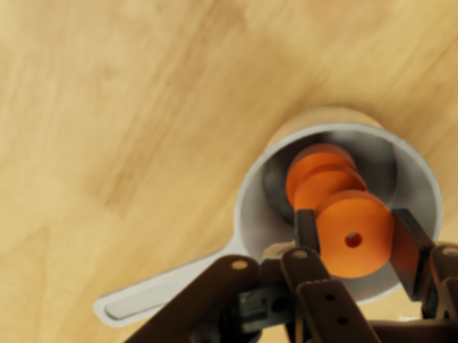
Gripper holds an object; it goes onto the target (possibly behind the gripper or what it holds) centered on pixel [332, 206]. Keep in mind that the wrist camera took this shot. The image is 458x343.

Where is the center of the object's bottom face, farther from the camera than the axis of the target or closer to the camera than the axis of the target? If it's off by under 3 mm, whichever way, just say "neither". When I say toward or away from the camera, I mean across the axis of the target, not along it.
neither

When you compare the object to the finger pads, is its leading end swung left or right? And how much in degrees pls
0°
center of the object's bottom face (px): [349, 229]
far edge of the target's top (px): [338, 239]
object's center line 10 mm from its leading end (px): [353, 240]
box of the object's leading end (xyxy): [307, 189, 391, 266]
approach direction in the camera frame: [0.03, -0.48, 0.88]
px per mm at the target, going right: 2.1
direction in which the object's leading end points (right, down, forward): [-0.03, -0.43, 0.90]
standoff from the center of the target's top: 22.0 mm
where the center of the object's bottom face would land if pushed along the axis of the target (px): [345, 208]
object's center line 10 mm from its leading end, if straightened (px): [352, 241]
